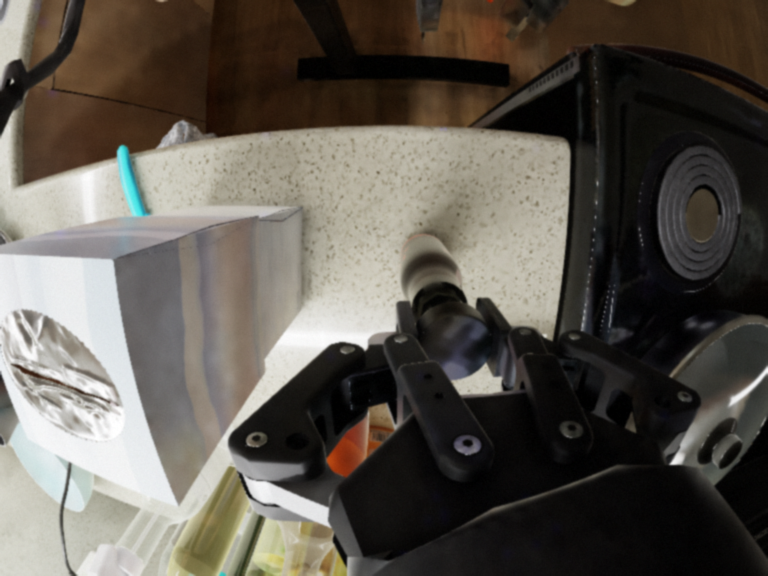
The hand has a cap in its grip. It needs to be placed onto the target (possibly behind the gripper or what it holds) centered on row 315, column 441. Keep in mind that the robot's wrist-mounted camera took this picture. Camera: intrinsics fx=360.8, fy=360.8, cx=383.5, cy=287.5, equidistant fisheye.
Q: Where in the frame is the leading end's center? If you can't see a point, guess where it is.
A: (449, 334)
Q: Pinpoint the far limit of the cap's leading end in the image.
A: (458, 362)
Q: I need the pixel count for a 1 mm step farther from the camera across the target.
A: 1.7
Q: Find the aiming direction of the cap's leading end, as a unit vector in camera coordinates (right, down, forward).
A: [-0.03, -0.40, 0.91]
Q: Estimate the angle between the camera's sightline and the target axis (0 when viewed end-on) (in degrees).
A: 22°
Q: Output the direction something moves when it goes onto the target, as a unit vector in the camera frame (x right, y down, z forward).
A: [0.04, -0.28, 0.96]
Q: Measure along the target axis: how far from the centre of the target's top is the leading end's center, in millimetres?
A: 40 mm
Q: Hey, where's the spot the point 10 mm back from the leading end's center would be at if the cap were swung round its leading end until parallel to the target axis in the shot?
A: (452, 344)
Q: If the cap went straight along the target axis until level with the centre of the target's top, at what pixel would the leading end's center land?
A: (440, 304)
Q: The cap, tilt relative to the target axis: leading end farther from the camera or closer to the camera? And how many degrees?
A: closer, 9°
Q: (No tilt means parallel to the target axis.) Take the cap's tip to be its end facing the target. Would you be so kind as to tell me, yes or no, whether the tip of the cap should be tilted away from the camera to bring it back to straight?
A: Yes
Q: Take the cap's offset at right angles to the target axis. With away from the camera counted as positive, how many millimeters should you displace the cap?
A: 6 mm
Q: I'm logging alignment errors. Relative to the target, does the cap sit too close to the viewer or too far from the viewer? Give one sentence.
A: It sits too close to the viewer.
